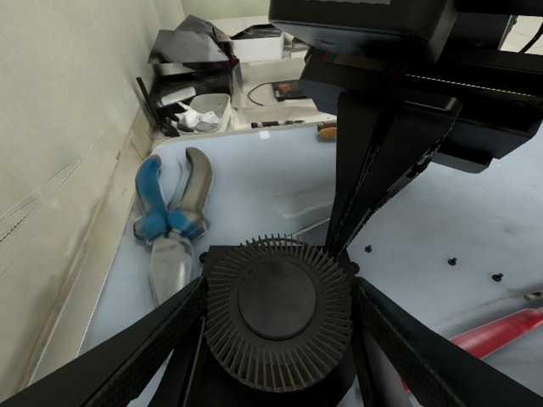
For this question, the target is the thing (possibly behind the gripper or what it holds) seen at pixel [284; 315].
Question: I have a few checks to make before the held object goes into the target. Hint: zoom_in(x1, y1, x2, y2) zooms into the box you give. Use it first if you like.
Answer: zoom_in(150, 157, 400, 407)
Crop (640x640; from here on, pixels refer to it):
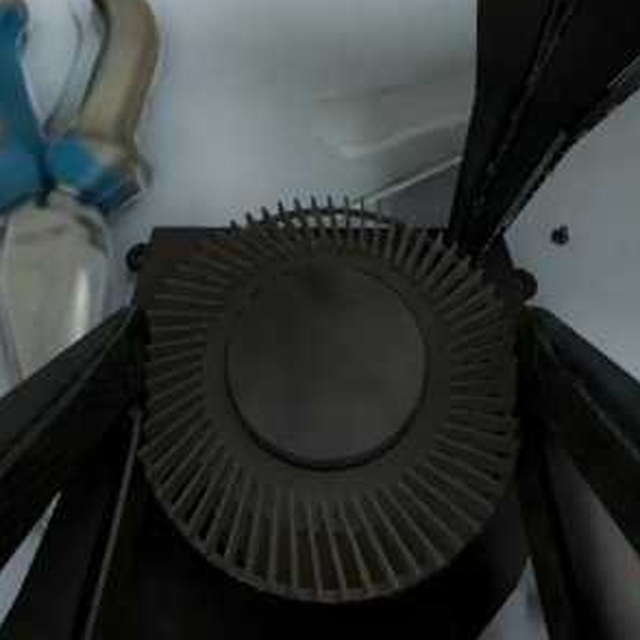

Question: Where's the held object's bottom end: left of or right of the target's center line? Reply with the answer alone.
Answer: Left

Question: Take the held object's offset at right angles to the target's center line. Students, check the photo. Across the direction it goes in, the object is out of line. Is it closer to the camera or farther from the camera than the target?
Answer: Closer

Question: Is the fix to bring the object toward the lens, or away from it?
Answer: Away from the lens, 2.8 mm.

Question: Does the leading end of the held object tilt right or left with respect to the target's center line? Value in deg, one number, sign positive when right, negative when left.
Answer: -1

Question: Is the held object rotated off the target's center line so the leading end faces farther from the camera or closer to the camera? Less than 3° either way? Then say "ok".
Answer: ok
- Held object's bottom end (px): (326, 366)
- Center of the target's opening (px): (344, 404)
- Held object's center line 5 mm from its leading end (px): (325, 352)
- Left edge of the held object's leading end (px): (137, 379)
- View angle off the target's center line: 17°
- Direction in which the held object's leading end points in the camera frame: [0.04, 0.69, 0.73]
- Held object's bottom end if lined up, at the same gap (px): (341, 347)
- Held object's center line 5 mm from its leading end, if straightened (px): (325, 353)
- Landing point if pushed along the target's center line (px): (332, 421)
